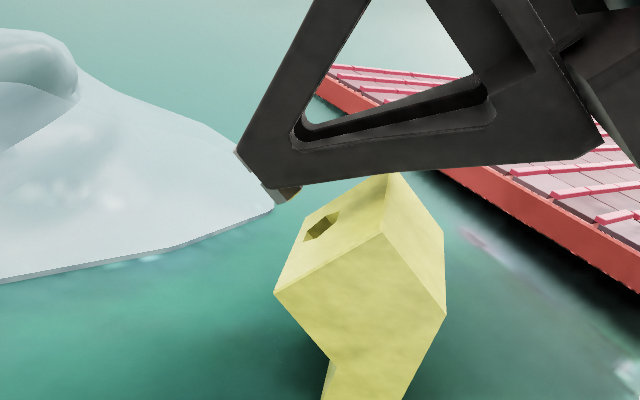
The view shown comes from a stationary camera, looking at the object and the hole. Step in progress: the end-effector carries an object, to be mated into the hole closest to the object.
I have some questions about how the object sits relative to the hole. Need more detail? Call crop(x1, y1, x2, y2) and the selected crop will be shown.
crop(270, 150, 380, 260)
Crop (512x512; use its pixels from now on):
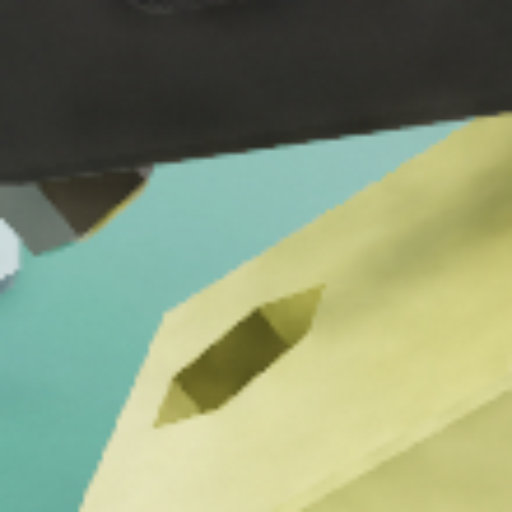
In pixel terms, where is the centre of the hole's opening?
(238, 356)
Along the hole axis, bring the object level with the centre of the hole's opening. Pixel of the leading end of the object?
(221, 353)
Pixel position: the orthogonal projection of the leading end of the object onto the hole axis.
(119, 209)
